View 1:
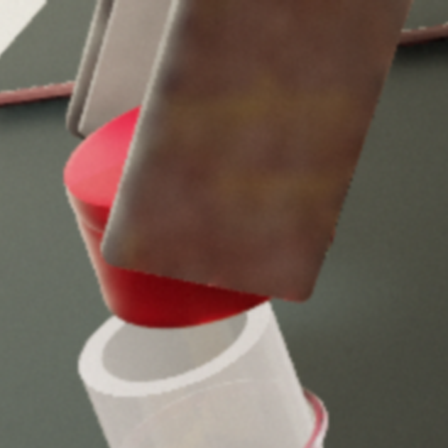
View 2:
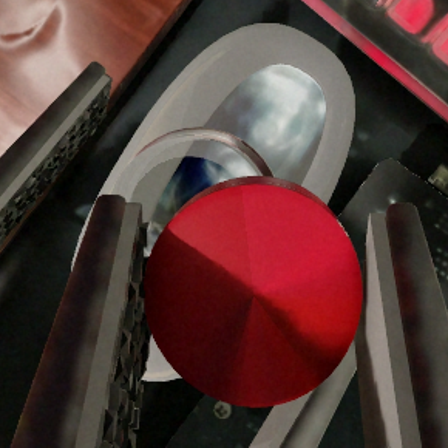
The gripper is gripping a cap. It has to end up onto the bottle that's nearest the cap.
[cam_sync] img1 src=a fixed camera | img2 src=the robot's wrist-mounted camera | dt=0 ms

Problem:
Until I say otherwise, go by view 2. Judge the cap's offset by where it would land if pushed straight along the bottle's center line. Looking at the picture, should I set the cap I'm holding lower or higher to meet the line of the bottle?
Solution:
higher
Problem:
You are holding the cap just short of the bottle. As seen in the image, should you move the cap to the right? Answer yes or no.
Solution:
No
